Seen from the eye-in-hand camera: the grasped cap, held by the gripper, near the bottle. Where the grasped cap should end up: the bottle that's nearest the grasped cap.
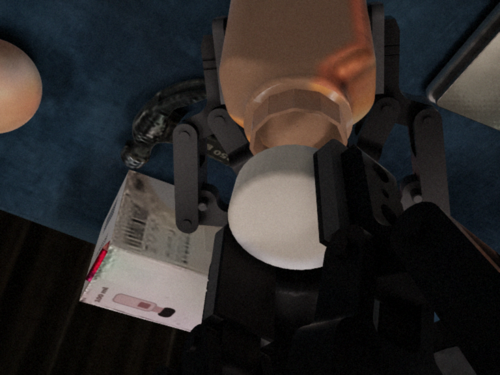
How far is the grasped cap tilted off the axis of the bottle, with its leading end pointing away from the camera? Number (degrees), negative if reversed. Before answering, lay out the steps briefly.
Leading end at [296, 195]
10 mm back along its center line: [293, 215]
If it were straight, that would be at [295, 219]
The difference has a component of 3.6 px toward the camera
At about 1.94 px/mm, that's 3.6 / 1.94 = 1.9 mm
Its back end leans asin(1.9 / 10) = 11° that way, so its leading end points away from the camera
Answer: 11

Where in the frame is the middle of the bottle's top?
[297, 145]

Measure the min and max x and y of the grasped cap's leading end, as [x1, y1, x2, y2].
[235, 143, 359, 239]

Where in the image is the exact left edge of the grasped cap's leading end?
[235, 192]

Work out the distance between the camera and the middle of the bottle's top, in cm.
18.5 cm

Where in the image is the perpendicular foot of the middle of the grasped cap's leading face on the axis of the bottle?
[297, 196]

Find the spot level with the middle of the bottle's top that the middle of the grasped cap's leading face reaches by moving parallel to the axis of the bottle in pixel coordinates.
[296, 144]
